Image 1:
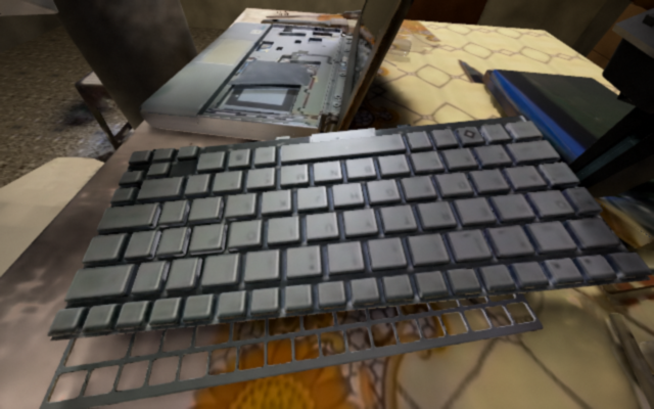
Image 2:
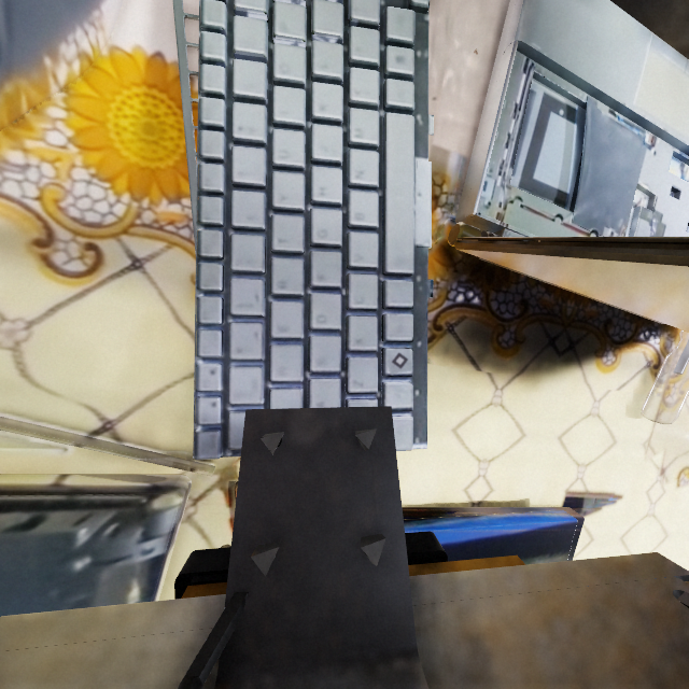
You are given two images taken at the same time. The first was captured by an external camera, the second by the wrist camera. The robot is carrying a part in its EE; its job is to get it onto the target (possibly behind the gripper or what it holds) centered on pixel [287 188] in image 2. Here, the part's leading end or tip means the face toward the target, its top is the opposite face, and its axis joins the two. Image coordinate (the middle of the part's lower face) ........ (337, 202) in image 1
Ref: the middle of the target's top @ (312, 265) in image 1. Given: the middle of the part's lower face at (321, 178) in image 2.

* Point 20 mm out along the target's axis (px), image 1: (312, 251)
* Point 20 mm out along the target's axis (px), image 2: (287, 170)
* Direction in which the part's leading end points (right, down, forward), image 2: [-0.12, 0.01, 0.99]
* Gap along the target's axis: 46 mm
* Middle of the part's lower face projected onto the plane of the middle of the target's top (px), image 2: (312, 216)
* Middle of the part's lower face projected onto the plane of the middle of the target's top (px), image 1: (332, 243)

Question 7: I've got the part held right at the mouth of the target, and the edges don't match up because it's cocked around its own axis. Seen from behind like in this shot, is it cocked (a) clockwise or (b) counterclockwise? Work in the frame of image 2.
a

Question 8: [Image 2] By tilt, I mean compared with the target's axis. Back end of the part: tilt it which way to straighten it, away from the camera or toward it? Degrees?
Toward the camera, 5°

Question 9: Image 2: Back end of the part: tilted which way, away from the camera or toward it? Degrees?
Away from the camera, 5°

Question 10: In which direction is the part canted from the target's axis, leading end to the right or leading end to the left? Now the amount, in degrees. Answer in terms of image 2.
Right, 7°

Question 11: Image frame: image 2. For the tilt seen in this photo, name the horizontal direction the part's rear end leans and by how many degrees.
Left, 7°

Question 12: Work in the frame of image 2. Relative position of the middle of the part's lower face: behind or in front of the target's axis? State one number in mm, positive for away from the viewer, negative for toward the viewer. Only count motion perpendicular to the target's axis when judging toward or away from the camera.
-13
